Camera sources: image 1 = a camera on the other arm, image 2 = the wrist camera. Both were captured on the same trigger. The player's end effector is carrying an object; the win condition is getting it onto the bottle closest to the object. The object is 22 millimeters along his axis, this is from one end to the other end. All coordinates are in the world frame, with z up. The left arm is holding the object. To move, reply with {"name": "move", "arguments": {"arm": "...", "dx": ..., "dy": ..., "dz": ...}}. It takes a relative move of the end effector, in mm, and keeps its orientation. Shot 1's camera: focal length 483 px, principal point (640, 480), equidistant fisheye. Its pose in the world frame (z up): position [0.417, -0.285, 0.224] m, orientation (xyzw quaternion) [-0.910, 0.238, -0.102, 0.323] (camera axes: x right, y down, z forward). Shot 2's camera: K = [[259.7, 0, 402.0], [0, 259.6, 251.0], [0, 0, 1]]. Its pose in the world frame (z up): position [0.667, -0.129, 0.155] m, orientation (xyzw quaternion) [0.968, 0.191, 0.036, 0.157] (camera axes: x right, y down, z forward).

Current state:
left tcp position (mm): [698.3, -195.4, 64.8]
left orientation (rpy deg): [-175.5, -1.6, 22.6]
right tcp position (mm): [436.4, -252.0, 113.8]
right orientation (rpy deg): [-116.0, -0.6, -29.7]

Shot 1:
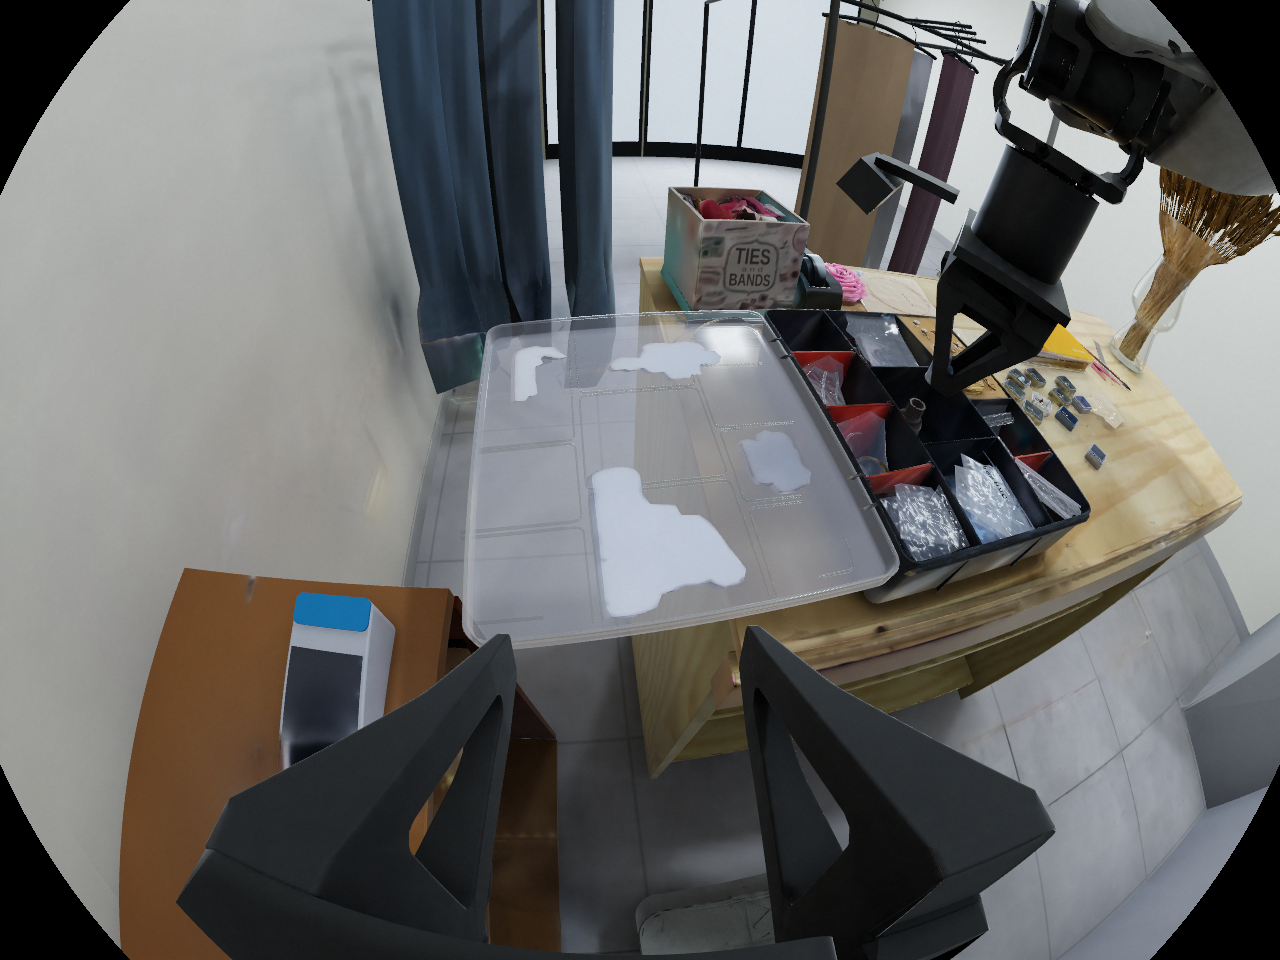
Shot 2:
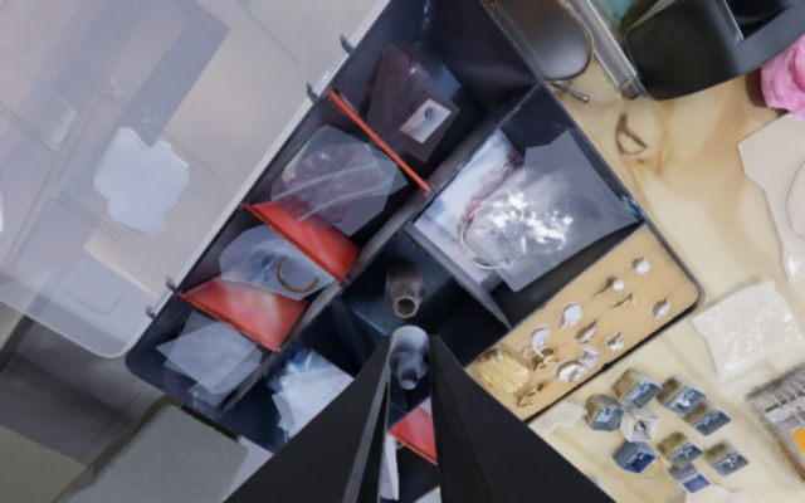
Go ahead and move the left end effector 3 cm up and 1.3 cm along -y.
{"name": "move", "arguments": {"arm": "left", "dx": 0.0, "dy": -13.0, "dz": 30.0}}
